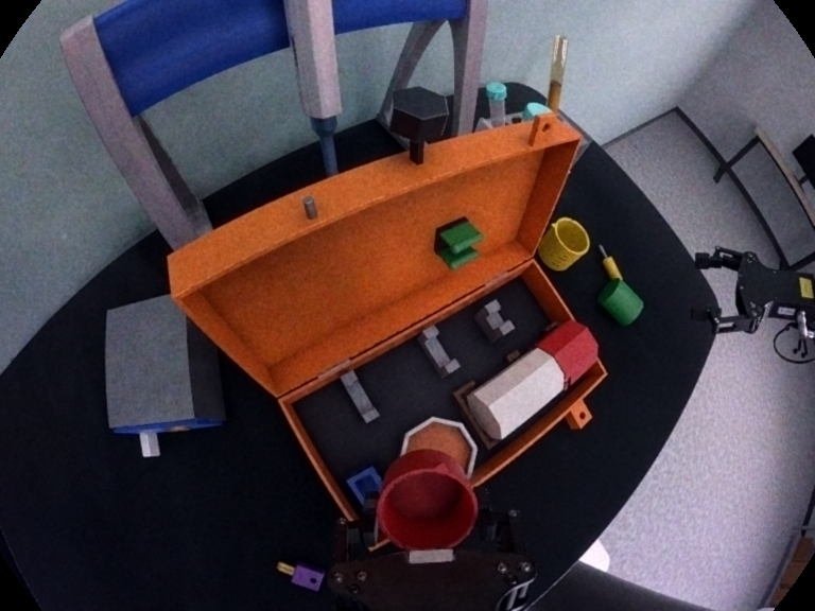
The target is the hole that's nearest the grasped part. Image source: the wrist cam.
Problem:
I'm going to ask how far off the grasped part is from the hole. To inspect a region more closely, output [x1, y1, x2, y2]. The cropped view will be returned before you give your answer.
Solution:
[260, 370, 500, 610]
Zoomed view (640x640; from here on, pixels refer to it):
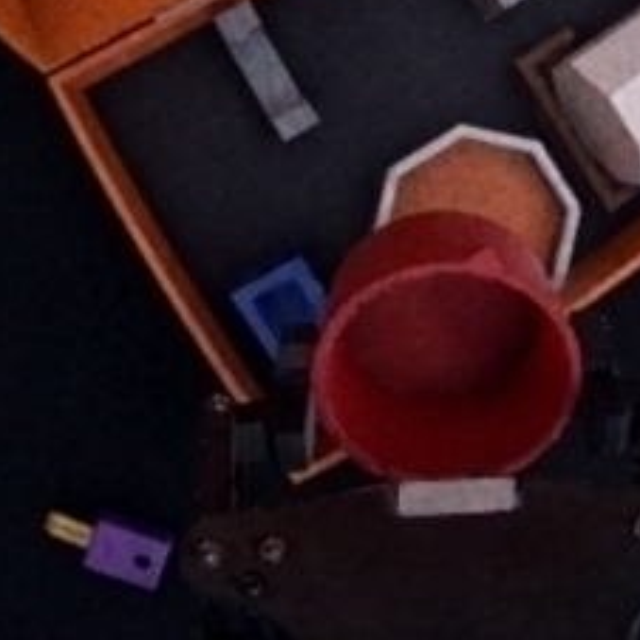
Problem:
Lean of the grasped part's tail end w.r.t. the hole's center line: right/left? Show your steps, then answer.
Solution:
Leading end at [440, 312]
30 mm back along its center line: [444, 360]
If it were straight, that would be at [466, 337]
The difference has a component of 21.1 px left
At about 4.49 px/mm, that's 21.1 / 4.49 = 4.7 mm
Its tail end leans asin(4.7 / 30) = 9° that way, so its leading end points right
Final answer: Left
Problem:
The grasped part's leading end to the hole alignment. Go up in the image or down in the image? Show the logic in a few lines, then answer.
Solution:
Leading end at [440, 312], hole at [478, 230]
Gap along the axis ≈ 61.7 mm
Pushed straight in, it lands at [403, 275]
Its miss has a component of 42.6 px down in the image
Scale that way ≈ 2.98 px/mm
Offset = 42.6 / 2.98 = 14.3 mm
Final answer: Up
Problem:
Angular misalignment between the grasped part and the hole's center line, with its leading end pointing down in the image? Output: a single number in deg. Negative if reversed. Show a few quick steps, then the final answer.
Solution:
Leading end at [440, 312]
30 mm back along its center line: [444, 360]
If it were straight, that would be at [466, 337]
The difference has a component of 22.2 px down in the image
At about 4.19 px/mm, that's 22.2 / 4.19 = 5.3 mm
Its tail end leans asin(5.3 / 30) = 10° that way, so its leading end points up in the image
Final answer: -10
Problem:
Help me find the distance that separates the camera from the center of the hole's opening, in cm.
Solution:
29.4 cm
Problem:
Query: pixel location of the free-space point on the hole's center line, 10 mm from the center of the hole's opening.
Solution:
[485, 233]
